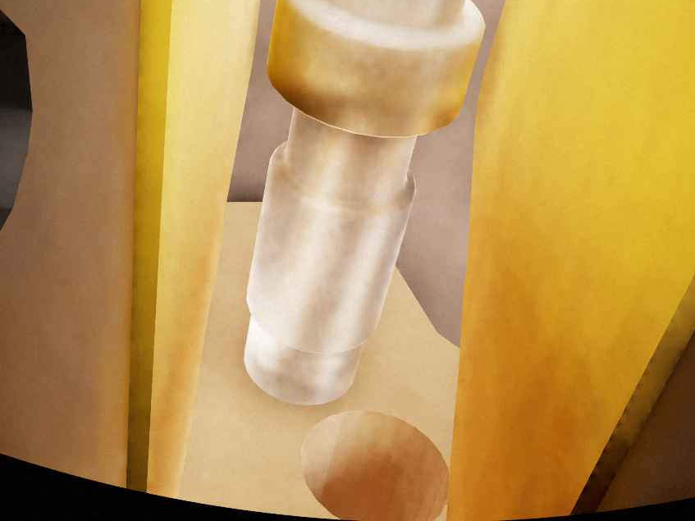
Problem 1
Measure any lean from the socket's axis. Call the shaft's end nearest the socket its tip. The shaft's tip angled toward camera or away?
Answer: away
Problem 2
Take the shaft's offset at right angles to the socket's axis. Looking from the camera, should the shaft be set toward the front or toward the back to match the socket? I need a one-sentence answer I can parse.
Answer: It should be set toward the front.
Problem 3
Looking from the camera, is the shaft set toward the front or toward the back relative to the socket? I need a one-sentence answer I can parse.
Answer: It is set toward the back.
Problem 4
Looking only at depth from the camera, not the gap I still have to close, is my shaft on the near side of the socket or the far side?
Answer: It's on the far side.
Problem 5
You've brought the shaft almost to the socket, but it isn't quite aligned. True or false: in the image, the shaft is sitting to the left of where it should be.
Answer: True
